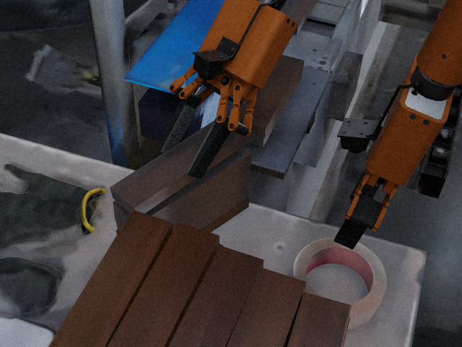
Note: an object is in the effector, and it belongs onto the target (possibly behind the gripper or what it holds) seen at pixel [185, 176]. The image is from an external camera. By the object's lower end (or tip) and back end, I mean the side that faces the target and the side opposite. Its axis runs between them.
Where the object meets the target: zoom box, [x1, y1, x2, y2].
[70, 107, 310, 347]
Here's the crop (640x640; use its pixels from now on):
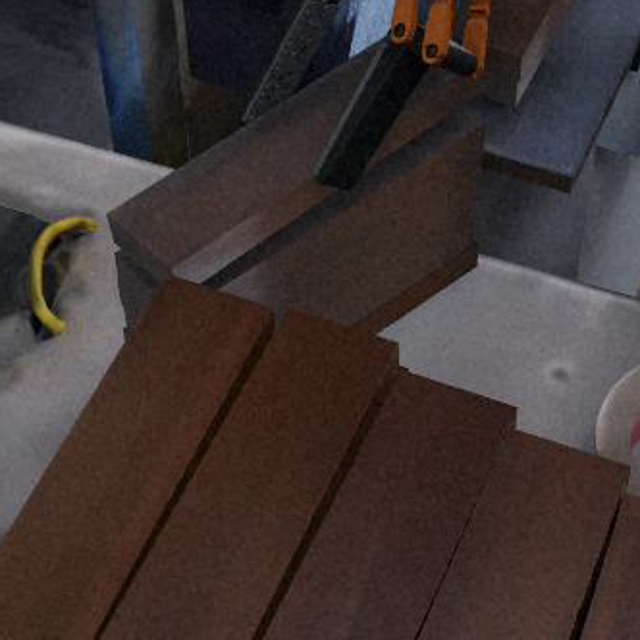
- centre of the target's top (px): (307, 185)
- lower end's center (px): (306, 162)
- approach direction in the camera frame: [-0.03, 0.70, 0.72]
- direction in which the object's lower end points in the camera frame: [0.06, 0.71, 0.70]
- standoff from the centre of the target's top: 14.4 mm
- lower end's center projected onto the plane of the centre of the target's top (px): (307, 185)
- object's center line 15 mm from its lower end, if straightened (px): (305, 138)

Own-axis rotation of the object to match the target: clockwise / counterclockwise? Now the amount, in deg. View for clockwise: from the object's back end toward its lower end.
clockwise, 1°

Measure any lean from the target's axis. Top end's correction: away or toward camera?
toward

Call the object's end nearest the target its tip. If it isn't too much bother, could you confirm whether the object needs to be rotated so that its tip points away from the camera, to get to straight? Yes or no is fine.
Yes

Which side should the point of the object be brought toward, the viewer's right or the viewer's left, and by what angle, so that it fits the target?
The viewer's left, 5°
